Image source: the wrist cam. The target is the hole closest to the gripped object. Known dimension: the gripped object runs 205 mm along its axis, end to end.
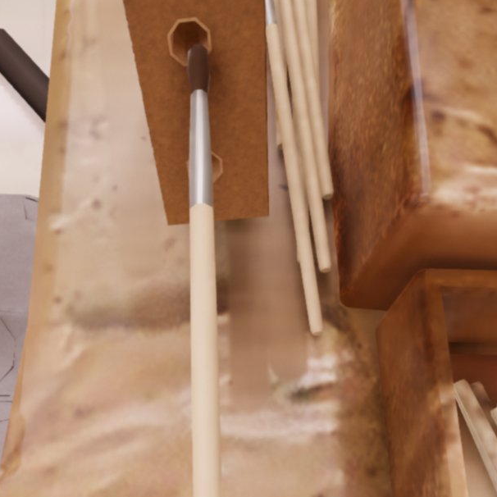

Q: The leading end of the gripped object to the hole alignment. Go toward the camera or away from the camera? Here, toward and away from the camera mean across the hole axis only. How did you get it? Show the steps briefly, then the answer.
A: Leading end at [198, 42], hole at [189, 42]
Gap along the axis ≈ 1.4 mm
Pushed straight in, it lands at [198, 40]
Its miss has a component of 2.7 px toward the camera
Scale that way ≈ 4.09 px/mm
Offset = 2.7 / 4.09 = 0.7 mm
=> away
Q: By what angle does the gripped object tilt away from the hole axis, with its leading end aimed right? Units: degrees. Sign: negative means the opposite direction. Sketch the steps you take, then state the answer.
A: Leading end at [198, 42]
50 mm back along its center line: [201, 200]
If it were straight, that would be at [199, 147]
The difference has a component of 2.3 px right
At about 4.27 px/mm, that's 2.3 / 4.27 = 0.5 mm
Its rear end leans asin(0.5 / 50) = 1° that way, so its leading end points left
=> -1
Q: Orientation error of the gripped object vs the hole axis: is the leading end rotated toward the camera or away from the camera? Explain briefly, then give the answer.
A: If it were straight, the gripped object would be seen about 23° from end-on
It's seen about 40° from end-on
Its rear end leans 40 - 23 = 17° away from the camera, so its leading end points toward the camera
=> toward
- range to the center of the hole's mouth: 18.3 cm
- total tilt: 18 deg
